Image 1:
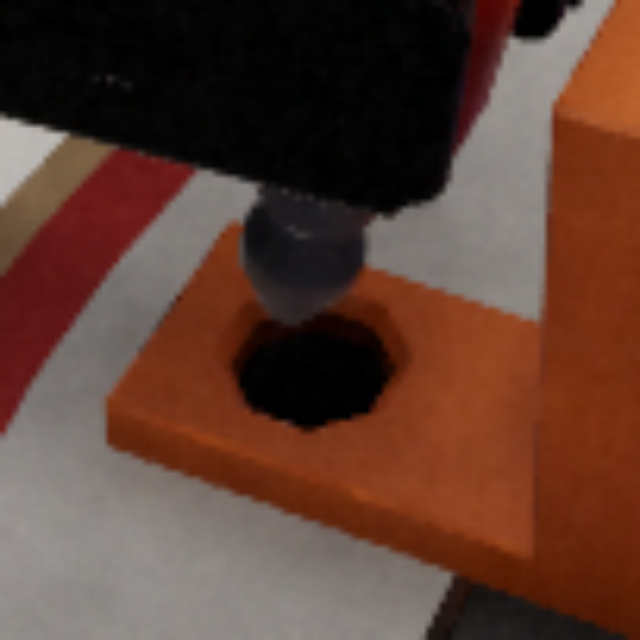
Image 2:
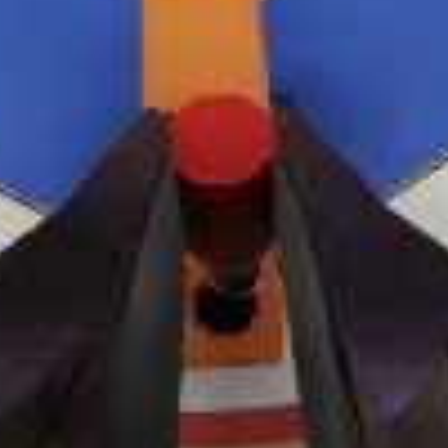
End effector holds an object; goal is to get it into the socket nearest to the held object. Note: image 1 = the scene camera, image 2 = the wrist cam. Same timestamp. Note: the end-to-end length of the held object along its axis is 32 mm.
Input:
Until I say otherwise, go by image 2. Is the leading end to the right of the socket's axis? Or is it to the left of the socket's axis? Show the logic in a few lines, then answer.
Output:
Leading end at (239, 291), socket at (224, 302)
Gap along the axis ≈ 4.8 mm
Pushed straight in, it lands at (241, 304)
Its miss has a component of 16.6 px right
Scale that way ≈ 8.01 px/mm
Offset = 16.6 / 8.01 = 2.1 mm
Answer: right

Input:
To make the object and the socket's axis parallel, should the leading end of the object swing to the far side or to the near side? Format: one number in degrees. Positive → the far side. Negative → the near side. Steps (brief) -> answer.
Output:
If it were straight, the object would be seen about 20° from end-on
It's seen about 31° from end-on
Its top leans 31 - 20 = 11° to the far side, so its leading end points to the near side
Answer: 11

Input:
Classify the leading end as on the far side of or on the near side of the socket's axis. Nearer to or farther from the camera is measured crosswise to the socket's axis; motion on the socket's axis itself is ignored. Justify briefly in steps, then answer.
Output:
Image 2: leading end at (239, 291), socket at (224, 302)
Image 1: leading end at (286, 307), socket at (312, 354)
Let g be the gap along the axis, d the offset away from image 2's camera, and s the offset to the right in image 2
s ≈ 2.1 mm
In image 2 it looks 0.9 mm out along the axis: 0.33 g + 0.94 d - 0.02 s = 0.9
In image 1 it looks 2.1 mm out along the axis: 0.71 g - 0.2 d - 0.68 s = 2.1
Solving: g = 4.8 mm, d = -0.7 mm
Answer: near side
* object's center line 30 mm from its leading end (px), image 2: (220, 145)
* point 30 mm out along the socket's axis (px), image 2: (204, 211)
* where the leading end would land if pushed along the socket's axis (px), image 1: (286, 381)

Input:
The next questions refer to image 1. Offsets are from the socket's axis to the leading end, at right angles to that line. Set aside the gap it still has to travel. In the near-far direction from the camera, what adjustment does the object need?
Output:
Move it farther from the camera.
